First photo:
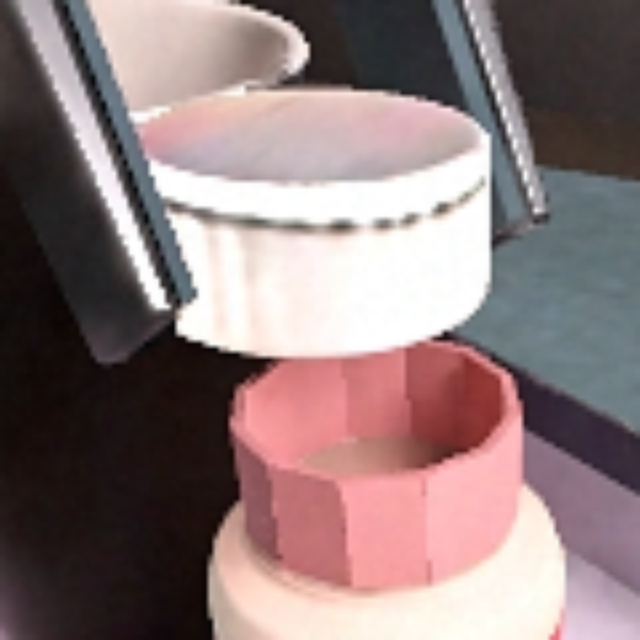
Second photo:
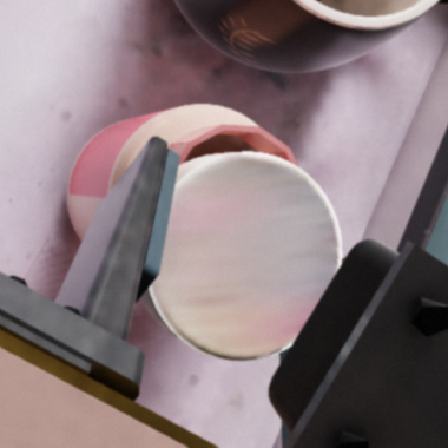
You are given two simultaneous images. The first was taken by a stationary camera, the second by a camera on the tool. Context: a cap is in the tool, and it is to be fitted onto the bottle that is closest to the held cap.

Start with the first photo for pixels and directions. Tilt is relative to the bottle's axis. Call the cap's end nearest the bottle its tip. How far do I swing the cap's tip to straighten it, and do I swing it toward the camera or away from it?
2°, away from the camera

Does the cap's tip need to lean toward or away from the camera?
It needs to lean away from the camera.

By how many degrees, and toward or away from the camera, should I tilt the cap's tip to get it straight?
2 degrees, away from the camera.

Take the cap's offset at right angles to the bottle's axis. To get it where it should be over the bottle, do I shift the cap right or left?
right

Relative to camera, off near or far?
Far

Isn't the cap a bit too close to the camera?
No

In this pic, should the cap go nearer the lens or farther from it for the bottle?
Nearer
